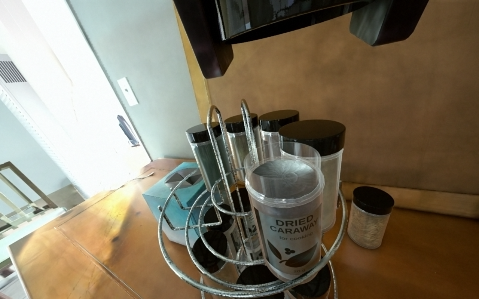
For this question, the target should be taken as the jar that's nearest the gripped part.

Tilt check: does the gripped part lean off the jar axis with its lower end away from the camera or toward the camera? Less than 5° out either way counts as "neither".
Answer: away
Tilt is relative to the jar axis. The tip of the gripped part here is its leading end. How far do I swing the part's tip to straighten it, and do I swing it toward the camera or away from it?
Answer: 8°, toward the camera
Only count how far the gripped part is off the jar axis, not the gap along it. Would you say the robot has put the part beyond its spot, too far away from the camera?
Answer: No
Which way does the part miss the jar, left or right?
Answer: right
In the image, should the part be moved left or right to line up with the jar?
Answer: Left
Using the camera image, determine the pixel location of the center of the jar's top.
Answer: [279, 156]
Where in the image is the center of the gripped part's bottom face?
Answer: [285, 28]
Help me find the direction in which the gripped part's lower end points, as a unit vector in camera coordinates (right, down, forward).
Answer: [0.20, 0.82, 0.53]
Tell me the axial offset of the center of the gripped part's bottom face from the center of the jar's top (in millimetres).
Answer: 53.3
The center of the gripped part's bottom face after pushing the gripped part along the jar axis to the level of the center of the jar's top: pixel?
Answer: [293, 165]
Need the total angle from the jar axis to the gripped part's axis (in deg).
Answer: 8
